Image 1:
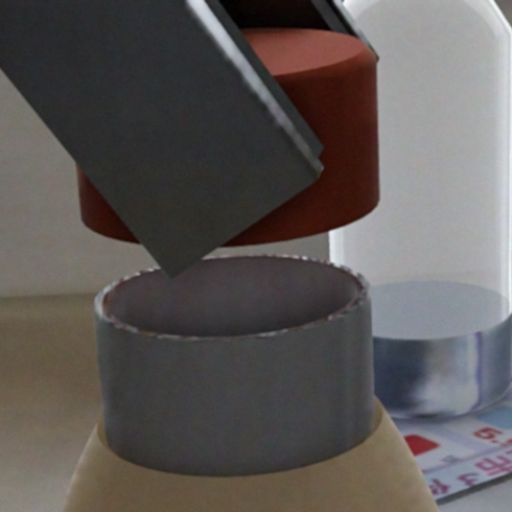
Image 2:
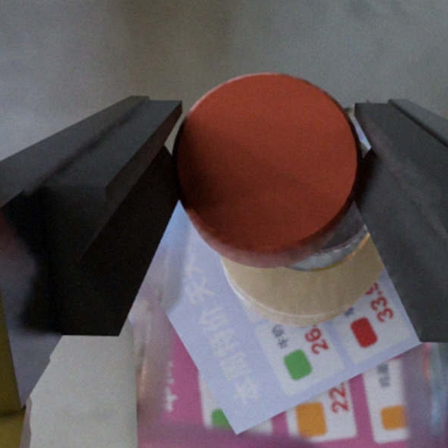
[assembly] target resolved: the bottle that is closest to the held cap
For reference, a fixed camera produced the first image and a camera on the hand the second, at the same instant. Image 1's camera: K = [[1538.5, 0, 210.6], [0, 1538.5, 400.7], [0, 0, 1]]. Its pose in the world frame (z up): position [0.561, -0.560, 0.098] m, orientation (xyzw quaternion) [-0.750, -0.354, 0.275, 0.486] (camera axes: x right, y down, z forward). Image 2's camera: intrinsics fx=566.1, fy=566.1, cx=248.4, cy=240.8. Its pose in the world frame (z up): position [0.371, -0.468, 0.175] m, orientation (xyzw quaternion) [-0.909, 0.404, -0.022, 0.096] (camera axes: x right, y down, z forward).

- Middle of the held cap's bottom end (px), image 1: (229, 203)
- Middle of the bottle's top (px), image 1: (231, 294)
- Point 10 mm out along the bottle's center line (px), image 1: (226, 219)
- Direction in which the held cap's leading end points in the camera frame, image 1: [0.06, 0.92, 0.38]
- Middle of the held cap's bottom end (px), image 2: (266, 186)
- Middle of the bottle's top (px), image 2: (313, 189)
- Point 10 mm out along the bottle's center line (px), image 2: (316, 177)
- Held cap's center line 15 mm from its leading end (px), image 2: (266, 165)
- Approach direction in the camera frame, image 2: [0.04, 0.19, 0.98]
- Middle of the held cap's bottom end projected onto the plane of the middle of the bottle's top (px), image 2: (266, 196)
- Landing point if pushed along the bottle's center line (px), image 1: (233, 266)

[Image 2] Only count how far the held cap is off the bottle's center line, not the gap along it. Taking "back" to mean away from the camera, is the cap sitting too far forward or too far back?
too far forward

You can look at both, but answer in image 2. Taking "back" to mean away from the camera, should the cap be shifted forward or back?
back

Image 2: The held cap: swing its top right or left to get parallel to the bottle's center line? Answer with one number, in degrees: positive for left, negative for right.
0

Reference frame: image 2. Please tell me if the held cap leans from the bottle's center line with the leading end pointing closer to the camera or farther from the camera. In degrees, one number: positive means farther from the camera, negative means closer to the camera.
0

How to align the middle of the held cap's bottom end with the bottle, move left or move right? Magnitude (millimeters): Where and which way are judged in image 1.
0.6 mm left
